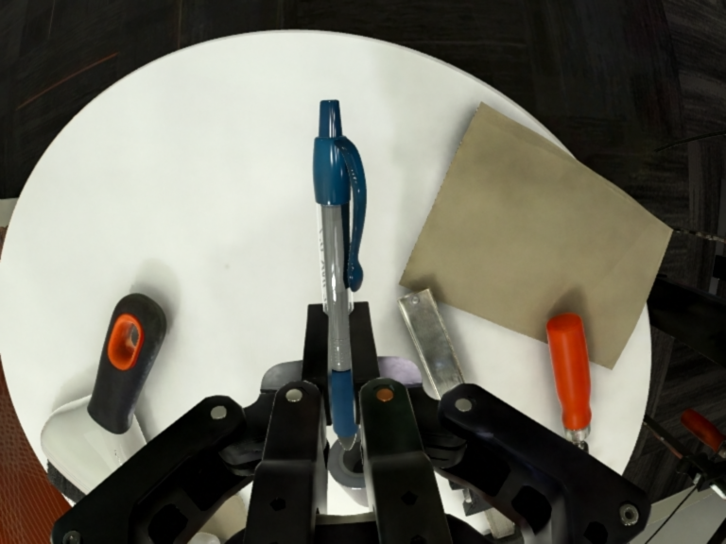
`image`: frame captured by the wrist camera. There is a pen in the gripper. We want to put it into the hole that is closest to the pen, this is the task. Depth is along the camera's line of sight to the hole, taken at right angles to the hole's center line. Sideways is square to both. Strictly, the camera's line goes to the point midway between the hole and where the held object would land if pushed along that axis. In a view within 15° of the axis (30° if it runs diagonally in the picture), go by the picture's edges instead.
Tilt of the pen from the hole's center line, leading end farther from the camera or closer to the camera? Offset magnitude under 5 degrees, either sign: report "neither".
neither
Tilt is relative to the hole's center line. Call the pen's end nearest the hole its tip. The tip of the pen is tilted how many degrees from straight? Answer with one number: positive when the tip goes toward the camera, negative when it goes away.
+2°
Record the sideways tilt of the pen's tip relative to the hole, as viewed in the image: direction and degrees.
Left, 16°
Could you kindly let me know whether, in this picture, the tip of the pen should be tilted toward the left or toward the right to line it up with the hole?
The tip should be tilted toward the right.
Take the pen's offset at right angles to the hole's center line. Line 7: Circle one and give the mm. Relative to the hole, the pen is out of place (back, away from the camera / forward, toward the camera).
Back, away from the camera, 4 mm
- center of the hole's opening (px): (360, 457)
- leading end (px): (347, 447)
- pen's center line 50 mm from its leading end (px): (342, 370)
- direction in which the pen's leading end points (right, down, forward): [0.01, 0.89, 0.46]
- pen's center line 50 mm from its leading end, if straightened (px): (310, 388)
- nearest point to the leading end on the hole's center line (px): (356, 450)
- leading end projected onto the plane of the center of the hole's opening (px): (351, 454)
